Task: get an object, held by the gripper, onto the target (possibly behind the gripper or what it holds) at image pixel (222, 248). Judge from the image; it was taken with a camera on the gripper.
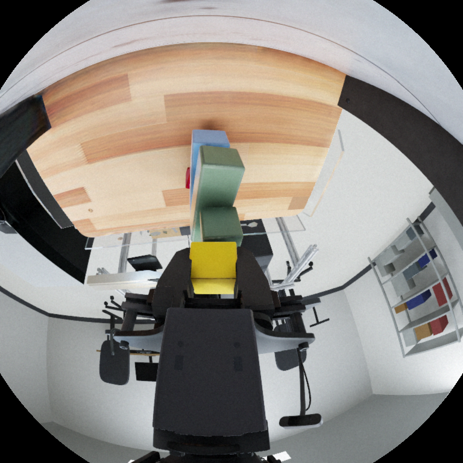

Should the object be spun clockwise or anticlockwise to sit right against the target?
clockwise
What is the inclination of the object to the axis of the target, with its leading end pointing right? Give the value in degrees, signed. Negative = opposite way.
7.9
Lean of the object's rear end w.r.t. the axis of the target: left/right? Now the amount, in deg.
7.9° left
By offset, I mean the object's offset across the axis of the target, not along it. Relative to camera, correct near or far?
Far
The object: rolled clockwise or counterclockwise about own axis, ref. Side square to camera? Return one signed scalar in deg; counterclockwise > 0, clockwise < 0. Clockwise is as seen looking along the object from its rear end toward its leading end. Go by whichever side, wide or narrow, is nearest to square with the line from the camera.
3.2
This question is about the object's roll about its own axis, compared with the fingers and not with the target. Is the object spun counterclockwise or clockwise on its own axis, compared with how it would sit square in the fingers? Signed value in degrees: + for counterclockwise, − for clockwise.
1.9
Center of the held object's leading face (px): [214, 252]
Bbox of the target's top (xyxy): [202, 235, 244, 260]
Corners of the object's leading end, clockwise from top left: [190, 241], [236, 241], [234, 262], [196, 262]
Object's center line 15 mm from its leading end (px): [214, 271]
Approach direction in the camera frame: [-0.17, -0.80, 0.58]
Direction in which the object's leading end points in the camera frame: [-0.03, -0.79, 0.61]
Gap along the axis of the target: 4.5 mm
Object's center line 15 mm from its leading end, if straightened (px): [217, 271]
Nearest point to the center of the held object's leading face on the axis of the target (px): [223, 254]
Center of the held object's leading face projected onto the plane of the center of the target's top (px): [213, 247]
